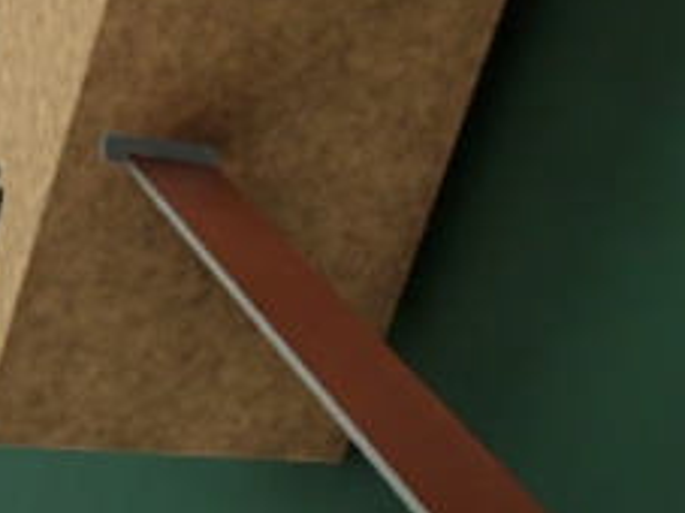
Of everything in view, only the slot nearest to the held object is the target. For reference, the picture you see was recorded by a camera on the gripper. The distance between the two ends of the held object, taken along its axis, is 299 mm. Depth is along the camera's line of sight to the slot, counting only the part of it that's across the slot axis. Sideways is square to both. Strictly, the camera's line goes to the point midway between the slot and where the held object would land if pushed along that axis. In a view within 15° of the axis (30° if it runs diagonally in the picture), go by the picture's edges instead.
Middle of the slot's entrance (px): (158, 157)
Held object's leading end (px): (167, 162)
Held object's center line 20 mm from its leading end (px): (244, 251)
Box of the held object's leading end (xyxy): [120, 152, 213, 172]
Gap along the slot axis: 1.0 mm
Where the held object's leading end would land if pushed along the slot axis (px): (164, 158)
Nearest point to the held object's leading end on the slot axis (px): (161, 161)
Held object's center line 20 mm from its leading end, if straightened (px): (239, 258)

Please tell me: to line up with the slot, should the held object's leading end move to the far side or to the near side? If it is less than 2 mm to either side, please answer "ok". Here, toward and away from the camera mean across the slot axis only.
ok

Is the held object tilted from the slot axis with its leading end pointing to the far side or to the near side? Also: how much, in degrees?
1° to the far side

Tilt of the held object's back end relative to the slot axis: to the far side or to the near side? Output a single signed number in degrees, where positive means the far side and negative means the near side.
-1

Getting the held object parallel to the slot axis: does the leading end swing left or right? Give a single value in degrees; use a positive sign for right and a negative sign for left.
2

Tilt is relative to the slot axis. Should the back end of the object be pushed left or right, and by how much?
Left, 2°
